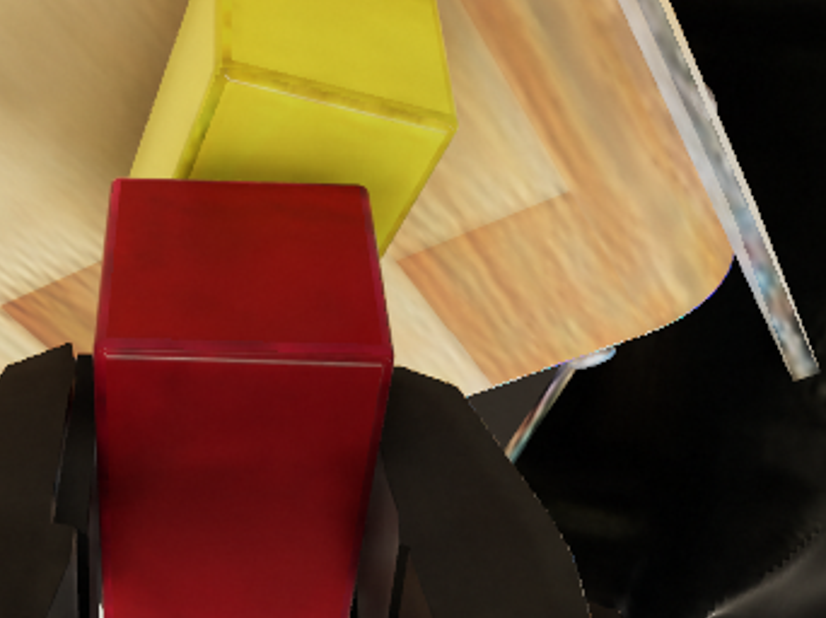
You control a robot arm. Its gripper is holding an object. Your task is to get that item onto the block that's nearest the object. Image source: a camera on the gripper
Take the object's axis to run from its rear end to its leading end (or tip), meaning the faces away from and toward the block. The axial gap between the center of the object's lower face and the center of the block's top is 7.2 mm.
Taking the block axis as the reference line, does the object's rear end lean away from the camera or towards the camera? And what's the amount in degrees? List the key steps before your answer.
If it were straight, the object would be seen about 52° from end-on
It's seen about 43° from end-on
Its rear end leans 52 - 43 = 9° towards the camera, so its leading end points away from the camera
Final answer: towards, 9 degrees
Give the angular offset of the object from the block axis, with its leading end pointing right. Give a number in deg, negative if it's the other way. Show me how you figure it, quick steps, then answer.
Leading end at (228, 369)
20 mm back along its center line: (230, 485)
If it were straight, that would be at (230, 500)
The difference has a component of 0.8 px right
At about 8.42 px/mm, that's 0.8 / 8.42 = 0.1 mm
Its rear end leans asin(0.1 / 20) = 0° that way
Final answer: 0
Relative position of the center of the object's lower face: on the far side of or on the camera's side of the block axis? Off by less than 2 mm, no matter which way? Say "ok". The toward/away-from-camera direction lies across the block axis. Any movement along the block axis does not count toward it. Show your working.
Leading end at (228, 369), block at (257, 275)
Gap along the axis ≈ 7.2 mm
Pushed straight on, it lands at (228, 326)
Its miss has a component of 50.4 px away from the camera
Scale that way ≈ 5.06 px/mm
Offset = 50.4 / 5.06 = 10.0 mm
Final answer: far side
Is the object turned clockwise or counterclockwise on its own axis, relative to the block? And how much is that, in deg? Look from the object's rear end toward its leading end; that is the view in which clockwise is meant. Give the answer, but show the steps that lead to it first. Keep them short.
Across its leading end, its midline runs from (113, 366) to (342, 371)
Matched to the block, that would run from (117, 344) to (336, 392)
So it's rolled about 15° counterclockwise
Final answer: counterclockwise, 15 degrees
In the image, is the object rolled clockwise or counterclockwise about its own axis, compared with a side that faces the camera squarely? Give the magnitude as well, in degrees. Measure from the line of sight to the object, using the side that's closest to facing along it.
clockwise, 3 degrees
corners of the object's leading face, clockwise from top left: (109, 171), (369, 179), (321, 523), (117, 519)
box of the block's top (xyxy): [91, 65, 466, 428]
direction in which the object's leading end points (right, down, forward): [-0.01, -0.66, 0.75]
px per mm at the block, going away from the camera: 5.3
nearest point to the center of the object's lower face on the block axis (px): (258, 318)
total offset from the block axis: 10.7 mm
